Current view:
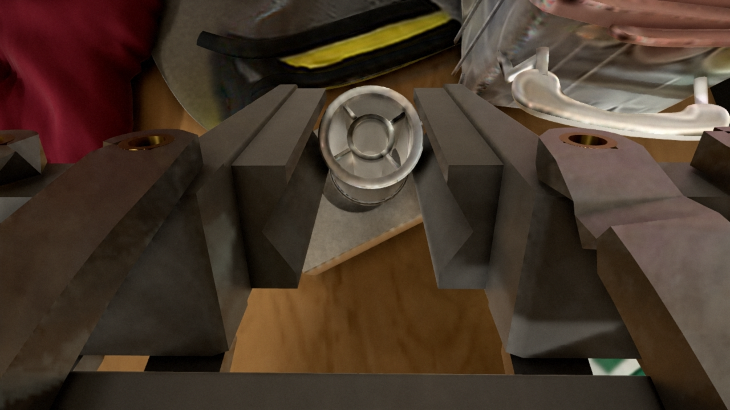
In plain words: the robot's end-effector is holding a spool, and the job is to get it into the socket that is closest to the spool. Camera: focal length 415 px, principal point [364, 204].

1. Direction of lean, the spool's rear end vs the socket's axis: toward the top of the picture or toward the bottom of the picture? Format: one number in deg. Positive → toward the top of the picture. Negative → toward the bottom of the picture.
-4.3
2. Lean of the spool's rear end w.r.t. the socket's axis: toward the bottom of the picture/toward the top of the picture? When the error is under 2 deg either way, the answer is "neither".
down
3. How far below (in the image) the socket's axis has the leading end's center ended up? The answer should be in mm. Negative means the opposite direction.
-0.2
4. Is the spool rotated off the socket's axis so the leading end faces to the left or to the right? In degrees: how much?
right, 0.3 deg
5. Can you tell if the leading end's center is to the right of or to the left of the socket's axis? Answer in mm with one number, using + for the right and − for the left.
3.9
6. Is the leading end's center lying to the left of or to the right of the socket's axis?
right
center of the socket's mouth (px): [357, 173]
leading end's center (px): [369, 165]
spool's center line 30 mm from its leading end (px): [370, 139]
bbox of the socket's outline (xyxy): [317, 135, 396, 212]
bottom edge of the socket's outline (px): [357, 212]
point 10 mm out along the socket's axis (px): [356, 165]
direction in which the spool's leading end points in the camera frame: [0.00, 0.11, 0.99]
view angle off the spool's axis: 11.6 deg
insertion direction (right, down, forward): [-0.01, 0.18, 0.98]
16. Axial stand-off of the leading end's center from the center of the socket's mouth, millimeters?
Unclear when looking along the axis: roughly 4 to 19 mm. A side view would settle it.
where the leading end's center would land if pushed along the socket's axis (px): [368, 173]
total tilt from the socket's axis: 4.3 deg
